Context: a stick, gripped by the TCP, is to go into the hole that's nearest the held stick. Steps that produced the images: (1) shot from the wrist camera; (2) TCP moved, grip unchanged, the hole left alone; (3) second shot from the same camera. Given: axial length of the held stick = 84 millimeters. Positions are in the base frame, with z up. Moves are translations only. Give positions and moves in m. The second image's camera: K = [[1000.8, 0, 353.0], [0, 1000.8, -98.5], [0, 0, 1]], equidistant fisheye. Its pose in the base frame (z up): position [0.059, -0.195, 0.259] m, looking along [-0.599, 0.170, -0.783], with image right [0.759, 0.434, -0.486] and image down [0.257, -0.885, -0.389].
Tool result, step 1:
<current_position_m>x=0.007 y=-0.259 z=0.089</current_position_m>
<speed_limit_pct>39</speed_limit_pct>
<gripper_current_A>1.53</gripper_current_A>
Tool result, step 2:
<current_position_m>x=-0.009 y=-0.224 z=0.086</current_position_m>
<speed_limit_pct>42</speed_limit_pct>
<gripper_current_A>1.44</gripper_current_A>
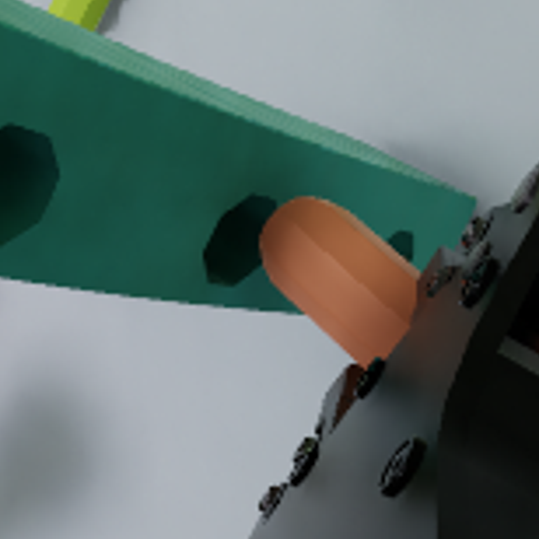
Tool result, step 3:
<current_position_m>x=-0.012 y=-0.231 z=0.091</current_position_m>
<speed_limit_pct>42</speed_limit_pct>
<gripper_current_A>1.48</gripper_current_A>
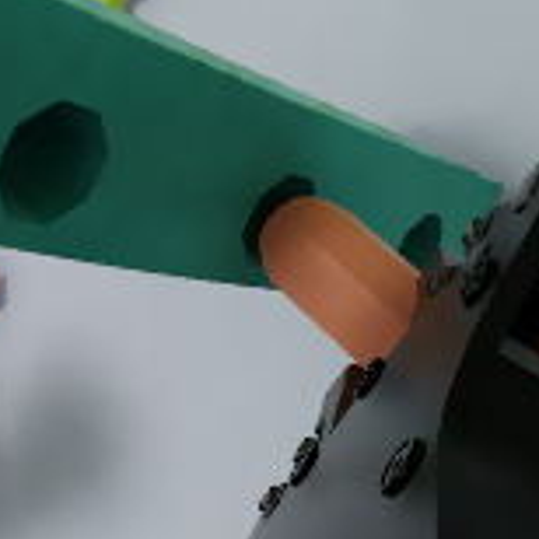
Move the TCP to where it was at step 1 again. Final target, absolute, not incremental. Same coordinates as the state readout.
x=0.007 y=-0.259 z=0.089

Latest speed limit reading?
42%

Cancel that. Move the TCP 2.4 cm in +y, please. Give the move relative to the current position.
x=0.000 y=0.024 z=0.000
